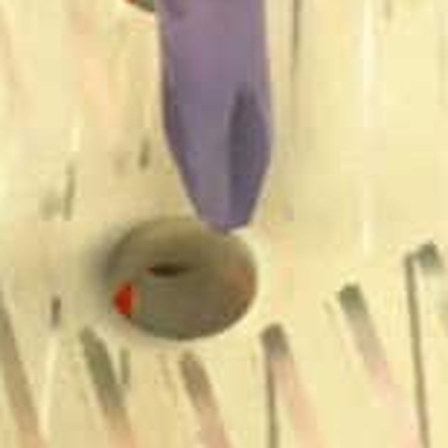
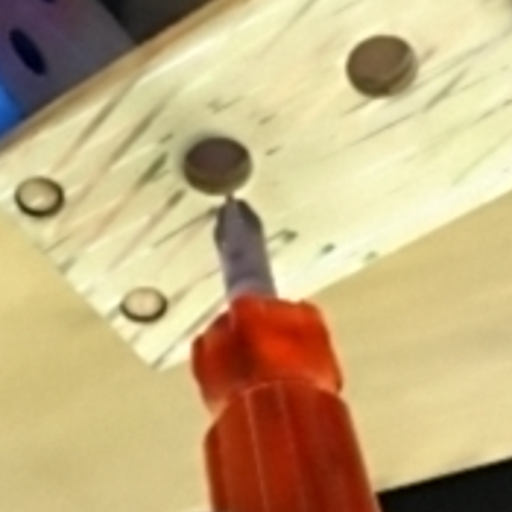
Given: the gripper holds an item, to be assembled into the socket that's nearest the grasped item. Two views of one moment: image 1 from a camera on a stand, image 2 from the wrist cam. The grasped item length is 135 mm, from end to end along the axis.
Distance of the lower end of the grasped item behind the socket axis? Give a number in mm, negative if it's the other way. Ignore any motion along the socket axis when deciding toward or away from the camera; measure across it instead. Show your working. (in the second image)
The second image: leading end at (232, 203), socket at (218, 167)
The first image: leading end at (225, 219), socket at (182, 275)
Let g be the gap along the axis, d the offset away from the second image's camera, and s the offset to the right in the second image
s ≈ 1.9 mm
In the second image it looks 7.8 mm out along the axis: 0.55 g + 0.84 d - 0.01 s = 7.8
In the first image it looks 5.5 mm out along the axis: 0.55 g - 0.36 d + 0.76 s = 5.5
Solving: g = 9.4 mm, d = 3.1 mm
Answer: 3.1
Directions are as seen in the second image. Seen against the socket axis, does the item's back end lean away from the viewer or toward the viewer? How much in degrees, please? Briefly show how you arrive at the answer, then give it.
Leading end at (232, 203)
50 mm back along its center line: (260, 337)
If it were straight, that would be at (253, 365)
The difference has a component of 26.4 px toward the viewer
At about 4.31 px/mm, that's 26.4 / 4.31 = 6.1 mm
Its back end leans asin(6.1 / 50) = 7° that way, so its leading end points away from the viewer
Answer: 7° toward
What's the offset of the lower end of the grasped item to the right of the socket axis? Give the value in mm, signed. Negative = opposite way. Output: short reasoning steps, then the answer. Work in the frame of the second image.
Leading end at (232, 203), socket at (218, 167)
Gap along the axis ≈ 9.4 mm
Pushed straight in, it lands at (229, 178)
Its miss has a component of 9.2 px to the right
Scale that way ≈ 4.76 px/mm
Offset = 9.2 / 4.76 = 1.9 mm
Answer: 1.9
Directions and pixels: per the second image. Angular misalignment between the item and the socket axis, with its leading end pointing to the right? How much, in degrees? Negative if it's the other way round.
-2
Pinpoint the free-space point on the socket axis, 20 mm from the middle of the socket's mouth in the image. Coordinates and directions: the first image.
(190, 155)
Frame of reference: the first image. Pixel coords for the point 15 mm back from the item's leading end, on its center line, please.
(217, 113)
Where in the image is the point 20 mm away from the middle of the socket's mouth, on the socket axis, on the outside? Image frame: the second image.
(225, 221)
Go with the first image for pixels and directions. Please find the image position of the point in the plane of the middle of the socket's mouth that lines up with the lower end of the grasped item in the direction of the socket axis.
(220, 273)
